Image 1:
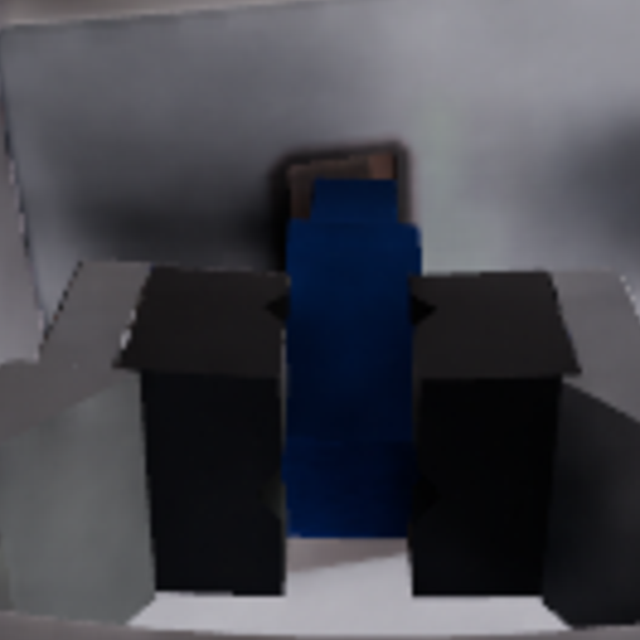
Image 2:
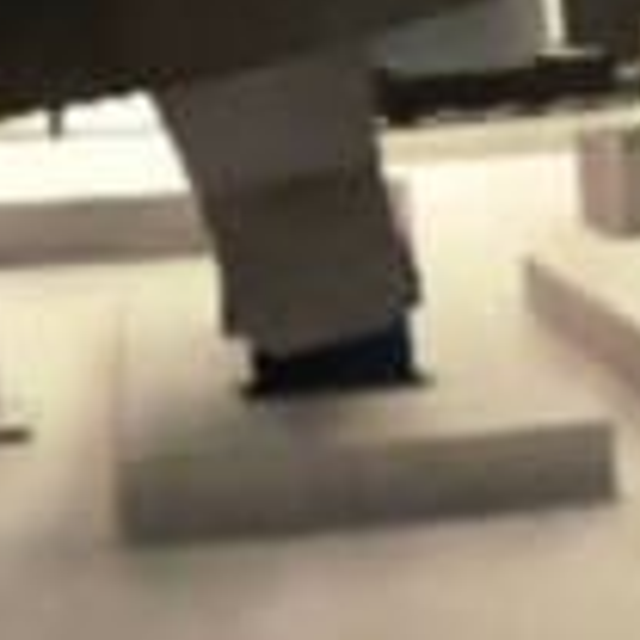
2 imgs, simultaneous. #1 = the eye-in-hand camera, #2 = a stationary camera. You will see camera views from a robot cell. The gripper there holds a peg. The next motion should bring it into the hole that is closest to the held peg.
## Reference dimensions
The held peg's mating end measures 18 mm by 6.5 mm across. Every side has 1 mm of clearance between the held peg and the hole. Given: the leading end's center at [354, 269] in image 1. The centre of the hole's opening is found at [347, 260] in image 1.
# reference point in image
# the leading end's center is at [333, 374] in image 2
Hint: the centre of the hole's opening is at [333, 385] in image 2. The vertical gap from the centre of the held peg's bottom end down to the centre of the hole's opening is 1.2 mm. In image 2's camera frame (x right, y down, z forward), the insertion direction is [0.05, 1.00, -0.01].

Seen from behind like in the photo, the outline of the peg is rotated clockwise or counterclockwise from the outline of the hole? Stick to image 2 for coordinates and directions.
clockwise
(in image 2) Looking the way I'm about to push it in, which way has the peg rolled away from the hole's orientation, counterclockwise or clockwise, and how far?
Clockwise, 3°.
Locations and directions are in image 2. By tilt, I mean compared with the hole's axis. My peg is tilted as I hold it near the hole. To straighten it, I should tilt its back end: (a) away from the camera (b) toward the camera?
a
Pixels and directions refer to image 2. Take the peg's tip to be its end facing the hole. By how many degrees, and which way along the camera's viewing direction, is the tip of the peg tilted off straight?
11° away from the camera
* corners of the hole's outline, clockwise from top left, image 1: [287, 166], [396, 152], [402, 342], [303, 357]
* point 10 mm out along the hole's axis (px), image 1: [372, 337]
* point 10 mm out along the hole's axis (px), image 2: [328, 298]
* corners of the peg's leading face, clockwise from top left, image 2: [253, 372], [409, 353], [416, 376], [255, 395]
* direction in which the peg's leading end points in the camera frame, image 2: [0.08, 0.98, 0.18]
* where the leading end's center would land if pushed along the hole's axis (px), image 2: [334, 384]
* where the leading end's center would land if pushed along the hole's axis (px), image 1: [351, 260]
